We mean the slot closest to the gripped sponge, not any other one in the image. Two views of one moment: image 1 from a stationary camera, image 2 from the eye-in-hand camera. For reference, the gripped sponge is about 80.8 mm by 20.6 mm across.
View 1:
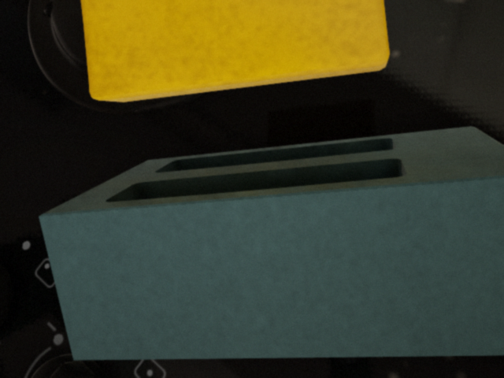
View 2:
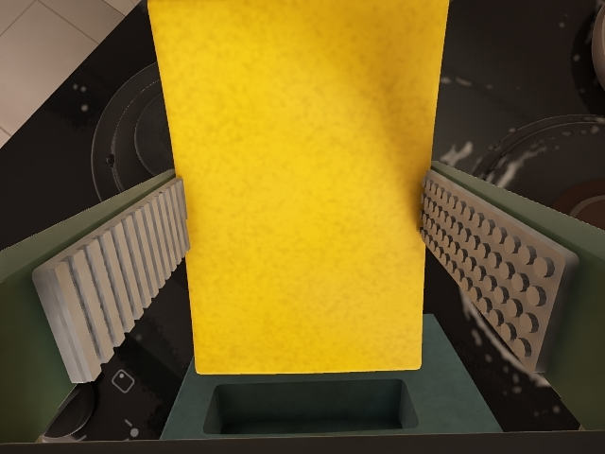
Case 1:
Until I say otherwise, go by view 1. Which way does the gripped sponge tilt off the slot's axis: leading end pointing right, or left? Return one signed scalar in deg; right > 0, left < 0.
-2

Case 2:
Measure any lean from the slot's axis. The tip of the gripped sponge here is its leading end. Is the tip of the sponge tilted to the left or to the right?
The tip is tilted to the left.

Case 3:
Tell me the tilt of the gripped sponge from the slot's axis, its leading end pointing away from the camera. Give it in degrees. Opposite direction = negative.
-7

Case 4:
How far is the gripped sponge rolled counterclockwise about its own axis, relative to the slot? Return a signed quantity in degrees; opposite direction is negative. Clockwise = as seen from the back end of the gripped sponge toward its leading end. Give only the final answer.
0

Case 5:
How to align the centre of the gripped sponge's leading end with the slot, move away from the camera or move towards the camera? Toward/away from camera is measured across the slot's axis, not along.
Away

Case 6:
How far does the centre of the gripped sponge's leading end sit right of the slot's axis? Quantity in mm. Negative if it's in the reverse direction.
-0.5
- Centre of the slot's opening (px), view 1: (252, 180)
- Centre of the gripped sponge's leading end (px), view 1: (237, 85)
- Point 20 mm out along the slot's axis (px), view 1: (243, 111)
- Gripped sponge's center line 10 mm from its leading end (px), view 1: (233, 48)
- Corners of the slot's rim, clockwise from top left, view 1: (100, 203), (135, 182), (400, 157), (408, 176)
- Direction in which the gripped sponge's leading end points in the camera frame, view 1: [0.10, 0.99, 0.11]
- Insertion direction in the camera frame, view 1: [0.14, 0.96, 0.23]
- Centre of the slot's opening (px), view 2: (309, 405)
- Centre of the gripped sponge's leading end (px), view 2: (307, 357)
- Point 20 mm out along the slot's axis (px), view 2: (308, 368)
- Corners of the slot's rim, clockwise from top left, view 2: (215, 384), (403, 378), (421, 429), (200, 436)
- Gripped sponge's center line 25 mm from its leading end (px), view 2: (306, 297)
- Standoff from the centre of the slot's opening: 27.4 mm
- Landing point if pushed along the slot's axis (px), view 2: (309, 409)
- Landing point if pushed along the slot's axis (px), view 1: (251, 182)

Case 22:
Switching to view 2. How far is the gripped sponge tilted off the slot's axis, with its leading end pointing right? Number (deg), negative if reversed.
-1

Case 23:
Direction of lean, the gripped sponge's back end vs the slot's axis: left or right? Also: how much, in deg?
1 deg right
